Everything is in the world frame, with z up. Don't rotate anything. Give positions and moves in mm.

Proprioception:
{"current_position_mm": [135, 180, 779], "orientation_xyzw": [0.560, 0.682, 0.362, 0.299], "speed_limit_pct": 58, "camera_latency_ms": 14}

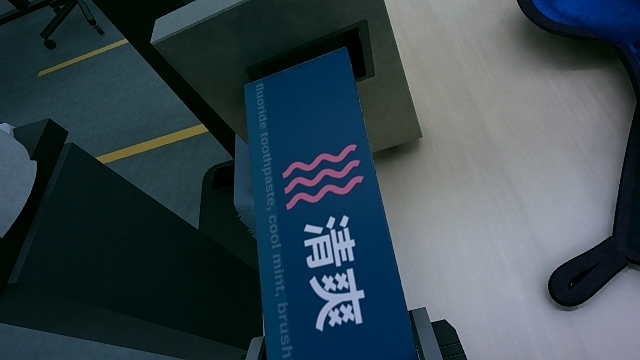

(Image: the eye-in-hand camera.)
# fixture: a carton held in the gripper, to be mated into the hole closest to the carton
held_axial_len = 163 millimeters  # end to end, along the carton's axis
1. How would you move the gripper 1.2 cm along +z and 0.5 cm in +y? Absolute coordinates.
[135, 185, 791]
